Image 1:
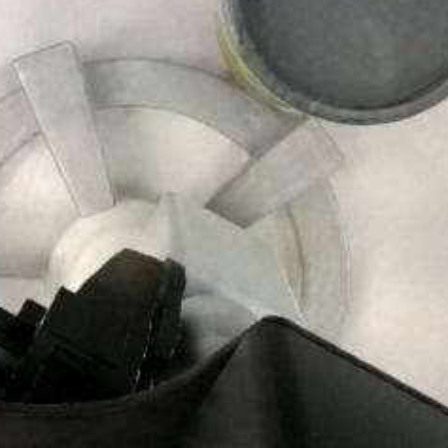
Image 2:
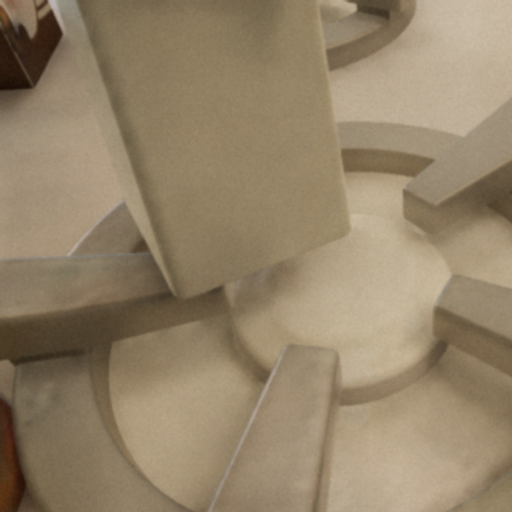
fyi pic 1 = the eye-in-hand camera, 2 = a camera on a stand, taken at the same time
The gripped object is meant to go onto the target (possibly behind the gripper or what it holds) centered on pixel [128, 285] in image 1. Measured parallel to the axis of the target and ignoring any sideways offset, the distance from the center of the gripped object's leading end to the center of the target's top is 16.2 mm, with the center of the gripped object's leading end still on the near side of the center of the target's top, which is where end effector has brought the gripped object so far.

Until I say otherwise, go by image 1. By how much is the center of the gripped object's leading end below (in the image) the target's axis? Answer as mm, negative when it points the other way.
-7.0

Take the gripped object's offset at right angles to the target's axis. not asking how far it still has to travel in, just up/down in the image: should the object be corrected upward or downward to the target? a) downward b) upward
a

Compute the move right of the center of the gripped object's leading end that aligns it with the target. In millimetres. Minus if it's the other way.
-17.8

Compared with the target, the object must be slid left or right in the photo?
Left

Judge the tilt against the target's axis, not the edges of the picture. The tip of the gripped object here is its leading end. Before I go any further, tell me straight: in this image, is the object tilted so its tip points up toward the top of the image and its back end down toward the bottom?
Yes

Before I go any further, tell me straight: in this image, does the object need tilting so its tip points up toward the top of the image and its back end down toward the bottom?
No

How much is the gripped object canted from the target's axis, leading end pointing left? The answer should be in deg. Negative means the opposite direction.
2

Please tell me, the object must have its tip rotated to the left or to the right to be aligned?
To the right.

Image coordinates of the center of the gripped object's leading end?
x=192, y=272

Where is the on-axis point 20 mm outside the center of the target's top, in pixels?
x=123, y=303

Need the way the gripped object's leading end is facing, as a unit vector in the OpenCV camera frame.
[-0.05, -0.06, 1.00]

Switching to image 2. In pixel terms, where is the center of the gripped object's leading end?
x=237, y=216

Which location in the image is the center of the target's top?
x=343, y=278

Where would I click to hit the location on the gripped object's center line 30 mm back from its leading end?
x=200, y=67

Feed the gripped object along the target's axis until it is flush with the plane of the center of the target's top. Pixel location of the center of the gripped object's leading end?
x=254, y=271

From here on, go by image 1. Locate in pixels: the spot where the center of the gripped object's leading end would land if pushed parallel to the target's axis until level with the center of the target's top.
x=190, y=260
